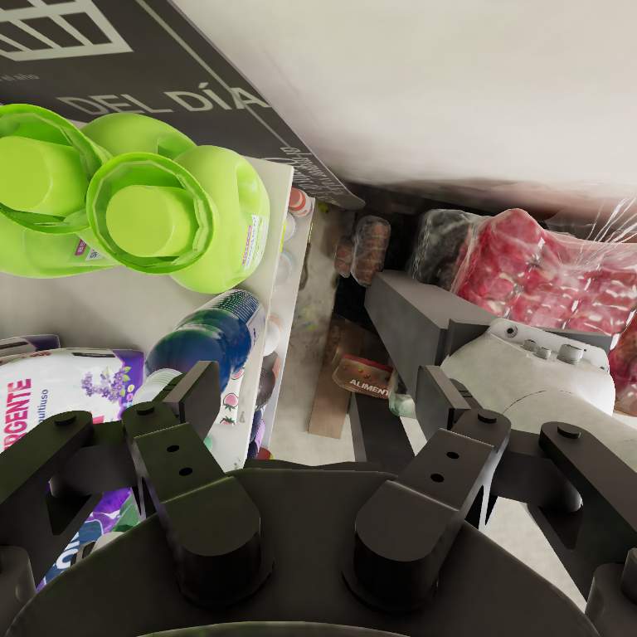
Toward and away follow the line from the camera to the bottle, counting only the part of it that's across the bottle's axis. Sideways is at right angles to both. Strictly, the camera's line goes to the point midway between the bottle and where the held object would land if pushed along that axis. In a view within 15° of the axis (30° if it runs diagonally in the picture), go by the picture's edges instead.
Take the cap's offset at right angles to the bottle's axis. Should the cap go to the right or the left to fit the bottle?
It should go to the right.

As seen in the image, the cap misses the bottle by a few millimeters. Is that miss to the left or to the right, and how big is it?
To the left, 3 mm

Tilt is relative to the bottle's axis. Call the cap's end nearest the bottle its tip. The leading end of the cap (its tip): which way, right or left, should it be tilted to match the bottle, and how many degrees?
Right, 10°

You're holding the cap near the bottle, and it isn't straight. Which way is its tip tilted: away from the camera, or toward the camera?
toward

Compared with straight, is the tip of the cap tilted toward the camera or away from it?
The tip is tilted 9° toward the camera.
